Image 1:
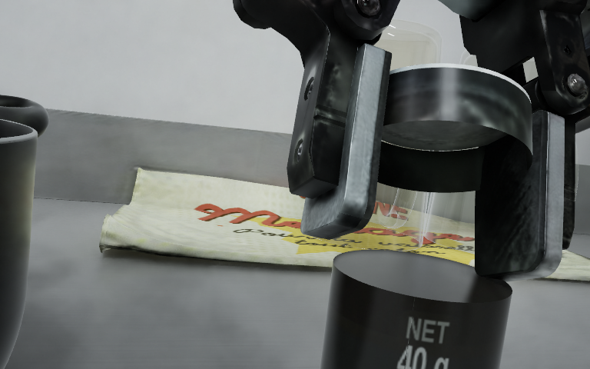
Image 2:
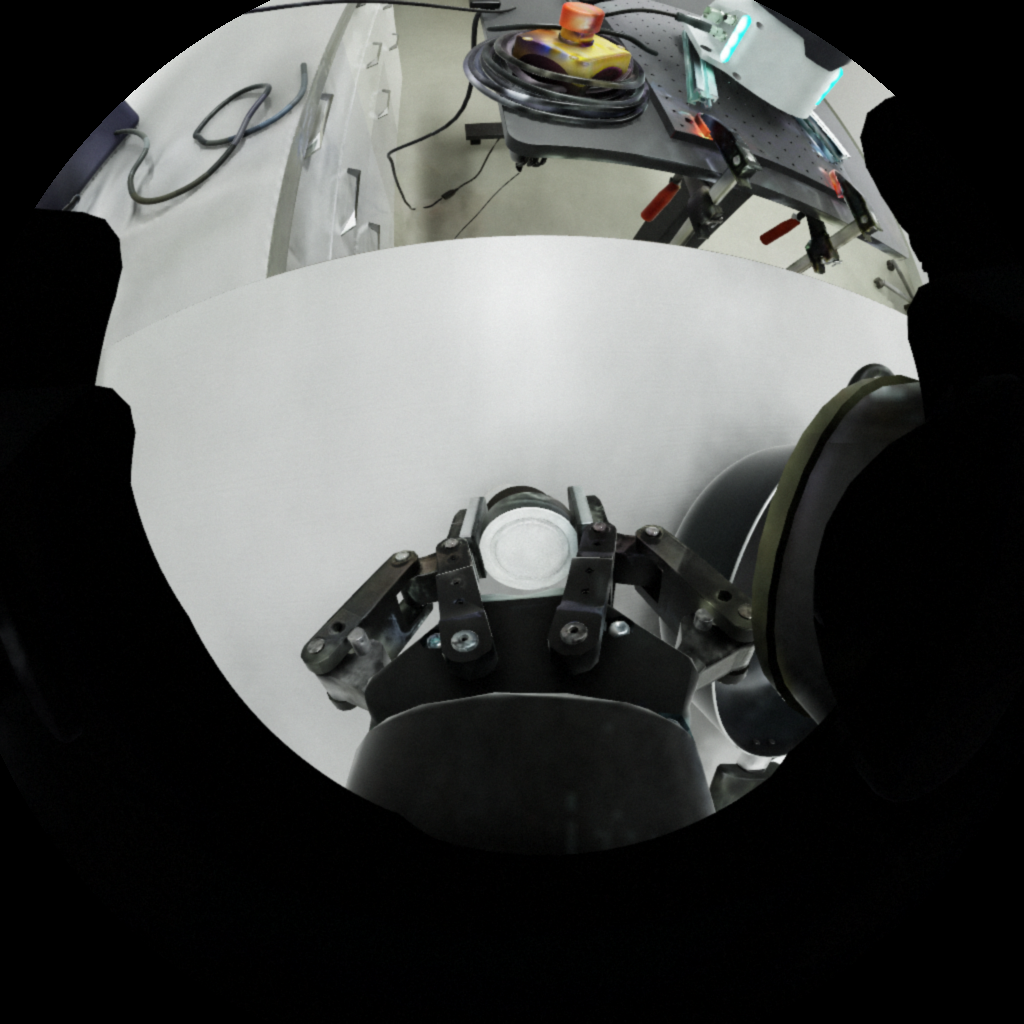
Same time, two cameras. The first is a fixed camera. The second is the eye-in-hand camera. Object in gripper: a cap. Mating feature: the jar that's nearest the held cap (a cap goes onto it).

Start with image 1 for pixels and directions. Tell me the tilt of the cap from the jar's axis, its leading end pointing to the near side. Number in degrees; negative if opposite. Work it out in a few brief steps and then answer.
If it were straight, the cap would be seen about 87° from end-on
It's seen about 113° from end-on
Its rear end leans 113 - 87 = 26° to the far side, so its leading end points to the near side
Answer: 26

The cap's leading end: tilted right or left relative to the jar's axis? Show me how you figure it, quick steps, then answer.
Leading end at [434, 161]
10 mm back along its center line: [436, 121]
If it were straight, that would be at [441, 117]
The difference has a component of 3.9 px left
At about 4.53 px/mm, that's 3.9 / 4.53 = 0.9 mm
Its rear end leans asin(0.9 / 10) = 5° that way, so its leading end points right
Answer: right
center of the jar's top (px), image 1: [419, 272]
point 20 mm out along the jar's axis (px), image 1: [432, 186]
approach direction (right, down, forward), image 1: [-0.11, 0.99, 0.12]
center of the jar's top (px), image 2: [521, 526]
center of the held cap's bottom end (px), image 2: [528, 534]
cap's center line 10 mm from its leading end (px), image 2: [529, 548]
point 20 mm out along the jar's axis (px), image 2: [526, 532]
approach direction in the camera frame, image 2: [-0.09, -0.08, 0.99]
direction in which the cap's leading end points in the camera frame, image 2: [0.01, -0.51, 0.86]
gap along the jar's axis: 25.7 mm
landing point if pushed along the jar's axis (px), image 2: [521, 527]
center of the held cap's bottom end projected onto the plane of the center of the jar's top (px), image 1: [419, 271]
